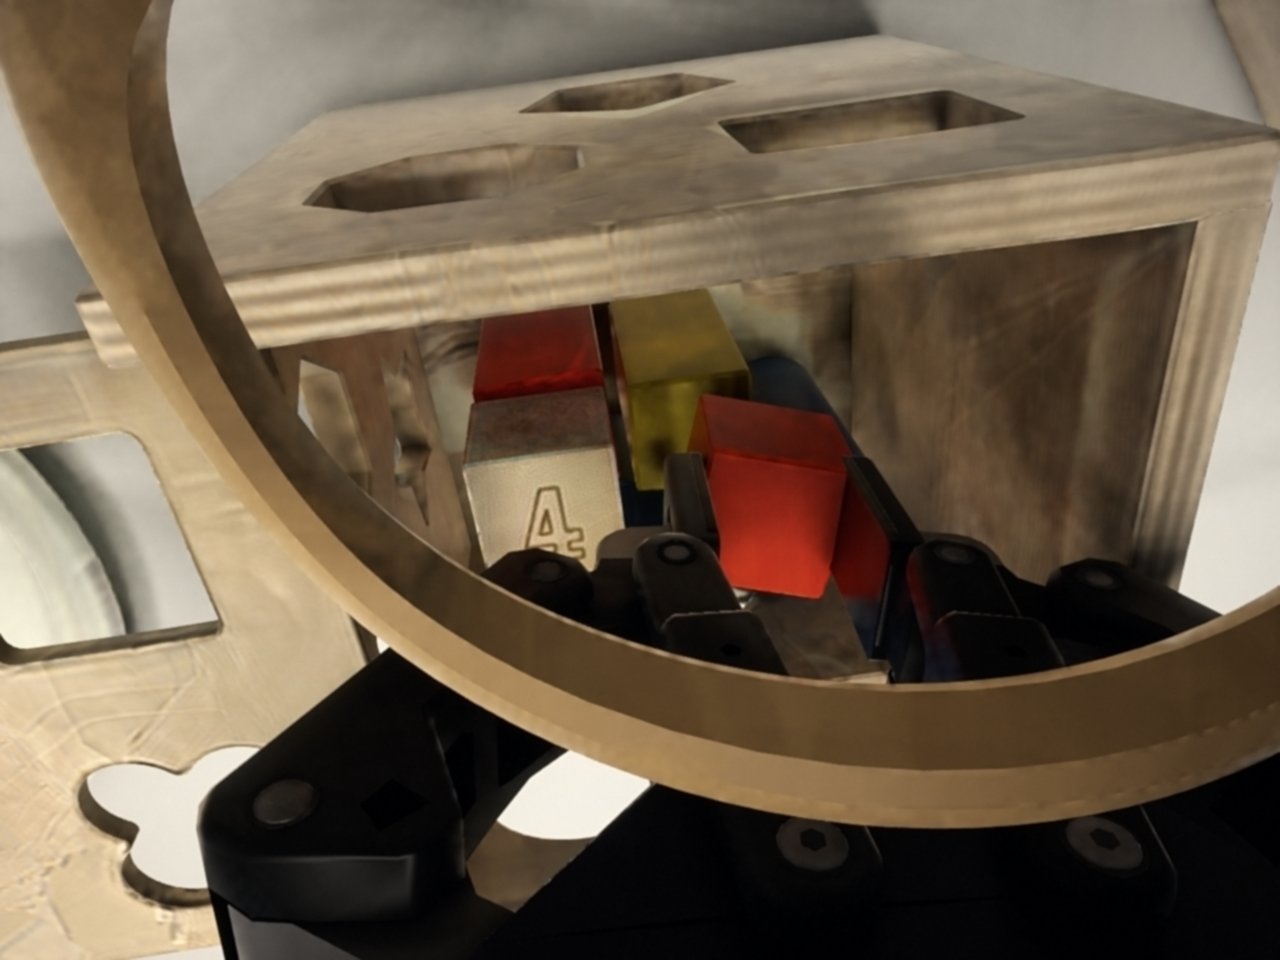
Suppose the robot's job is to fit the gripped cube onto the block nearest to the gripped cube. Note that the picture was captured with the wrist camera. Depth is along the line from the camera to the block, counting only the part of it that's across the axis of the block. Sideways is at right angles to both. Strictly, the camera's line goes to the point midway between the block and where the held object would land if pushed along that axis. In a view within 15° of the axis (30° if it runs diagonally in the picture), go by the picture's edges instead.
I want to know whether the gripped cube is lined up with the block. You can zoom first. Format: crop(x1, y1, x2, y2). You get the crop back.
crop(490, 240, 900, 650)
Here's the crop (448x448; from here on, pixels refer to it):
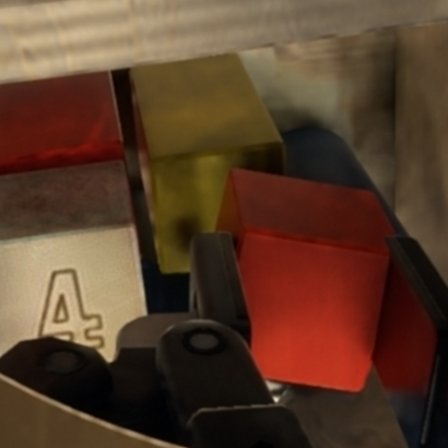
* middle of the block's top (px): (222, 212)
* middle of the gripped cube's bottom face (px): (284, 244)
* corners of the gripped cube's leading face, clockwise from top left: (229, 165), (375, 190), (335, 317), (198, 295)
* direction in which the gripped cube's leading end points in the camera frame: [-0.02, -0.46, 0.89]
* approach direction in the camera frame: [-0.10, -0.50, 0.86]
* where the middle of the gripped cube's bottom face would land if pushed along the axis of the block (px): (270, 210)

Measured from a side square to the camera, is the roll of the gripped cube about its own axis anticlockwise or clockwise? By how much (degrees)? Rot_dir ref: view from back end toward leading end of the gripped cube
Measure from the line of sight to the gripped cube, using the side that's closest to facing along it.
clockwise, 28°

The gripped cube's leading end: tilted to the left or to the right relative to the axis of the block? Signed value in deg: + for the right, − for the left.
4

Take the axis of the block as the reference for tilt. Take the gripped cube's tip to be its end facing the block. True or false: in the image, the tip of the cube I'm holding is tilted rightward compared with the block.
True

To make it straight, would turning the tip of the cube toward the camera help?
Yes

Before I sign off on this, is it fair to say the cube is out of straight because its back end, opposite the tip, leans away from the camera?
No

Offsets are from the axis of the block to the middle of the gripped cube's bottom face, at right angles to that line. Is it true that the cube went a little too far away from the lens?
Yes

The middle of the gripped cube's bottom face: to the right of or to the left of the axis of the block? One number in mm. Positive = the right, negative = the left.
9.5

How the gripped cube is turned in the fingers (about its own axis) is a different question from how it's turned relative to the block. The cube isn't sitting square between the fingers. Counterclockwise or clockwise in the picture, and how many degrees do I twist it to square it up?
Counterclockwise, 9°

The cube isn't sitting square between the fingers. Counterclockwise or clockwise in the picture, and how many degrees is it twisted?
Clockwise, 9°

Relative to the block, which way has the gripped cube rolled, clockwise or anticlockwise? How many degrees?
clockwise, 16°

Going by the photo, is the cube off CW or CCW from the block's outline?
It's off 16° CW.
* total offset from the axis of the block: 10.2 mm
